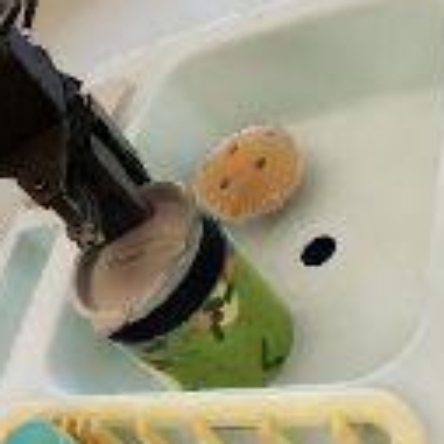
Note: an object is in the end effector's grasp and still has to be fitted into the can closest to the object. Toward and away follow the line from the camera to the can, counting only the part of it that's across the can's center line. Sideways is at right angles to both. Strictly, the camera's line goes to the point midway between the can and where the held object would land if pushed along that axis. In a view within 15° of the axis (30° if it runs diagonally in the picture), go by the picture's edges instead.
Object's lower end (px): x=142, y=260
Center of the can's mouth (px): x=159, y=276
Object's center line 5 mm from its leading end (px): x=134, y=253
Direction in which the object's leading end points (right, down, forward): [0.43, 0.51, 0.74]
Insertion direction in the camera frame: [0.38, 0.54, 0.75]
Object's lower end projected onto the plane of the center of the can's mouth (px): x=151, y=269
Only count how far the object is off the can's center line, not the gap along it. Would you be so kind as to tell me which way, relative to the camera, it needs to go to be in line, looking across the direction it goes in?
Toward the camera
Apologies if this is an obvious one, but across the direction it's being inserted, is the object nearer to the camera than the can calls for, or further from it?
further
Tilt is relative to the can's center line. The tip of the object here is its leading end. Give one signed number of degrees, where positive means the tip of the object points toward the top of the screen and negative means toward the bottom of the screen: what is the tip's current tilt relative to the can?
3
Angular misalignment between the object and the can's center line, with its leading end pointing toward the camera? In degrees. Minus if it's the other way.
1
